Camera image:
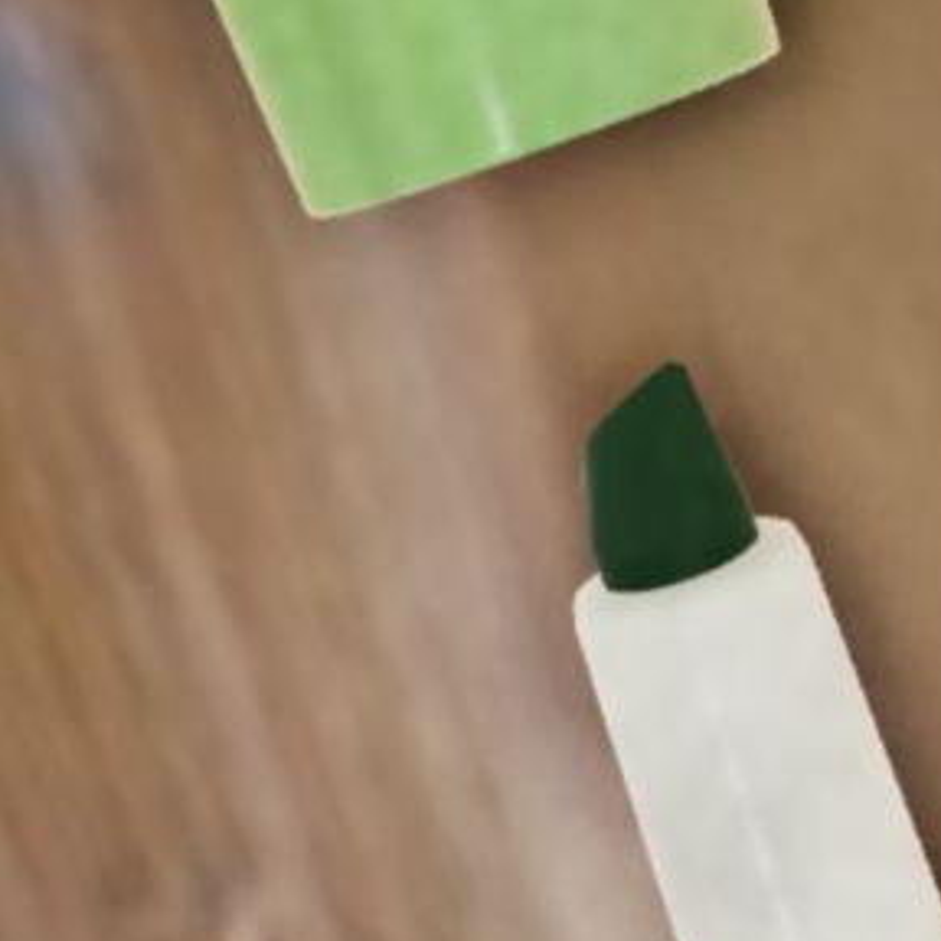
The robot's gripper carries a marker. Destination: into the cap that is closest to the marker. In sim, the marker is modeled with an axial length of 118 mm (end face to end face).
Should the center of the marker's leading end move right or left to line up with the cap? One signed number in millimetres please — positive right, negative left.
-0.2
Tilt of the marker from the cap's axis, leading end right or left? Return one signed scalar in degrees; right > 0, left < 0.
1
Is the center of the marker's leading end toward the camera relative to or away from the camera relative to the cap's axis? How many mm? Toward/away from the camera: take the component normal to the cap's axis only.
Can't tell exactly from this view: somewhere between 9.0 mm toward and 1.0 mm away. A closer look or another angle would help.
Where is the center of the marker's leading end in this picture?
(637, 367)
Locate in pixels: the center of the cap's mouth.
(546, 133)
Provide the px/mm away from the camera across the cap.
1.4
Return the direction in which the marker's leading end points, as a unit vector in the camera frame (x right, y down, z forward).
[-0.31, -0.92, -0.24]
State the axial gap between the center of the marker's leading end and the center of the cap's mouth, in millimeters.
7.7 mm
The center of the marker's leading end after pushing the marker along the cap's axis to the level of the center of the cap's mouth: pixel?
(552, 134)
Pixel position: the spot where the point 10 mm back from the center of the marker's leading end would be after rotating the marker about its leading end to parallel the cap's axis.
(740, 649)
